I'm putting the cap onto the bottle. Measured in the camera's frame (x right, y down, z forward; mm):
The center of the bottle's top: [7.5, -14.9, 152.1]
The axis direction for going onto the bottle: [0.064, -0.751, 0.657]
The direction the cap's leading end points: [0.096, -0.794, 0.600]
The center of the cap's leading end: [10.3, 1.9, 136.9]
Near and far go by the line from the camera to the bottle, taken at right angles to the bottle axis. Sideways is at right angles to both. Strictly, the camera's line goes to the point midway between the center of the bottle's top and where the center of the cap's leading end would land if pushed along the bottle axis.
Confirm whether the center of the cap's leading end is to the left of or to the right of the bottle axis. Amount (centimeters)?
0.42 cm right
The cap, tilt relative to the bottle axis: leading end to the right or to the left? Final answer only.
Right
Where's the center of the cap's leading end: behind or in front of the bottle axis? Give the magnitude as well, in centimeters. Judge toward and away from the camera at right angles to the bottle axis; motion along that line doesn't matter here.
0.03 cm in front
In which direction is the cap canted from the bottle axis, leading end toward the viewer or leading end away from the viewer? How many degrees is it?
4° toward
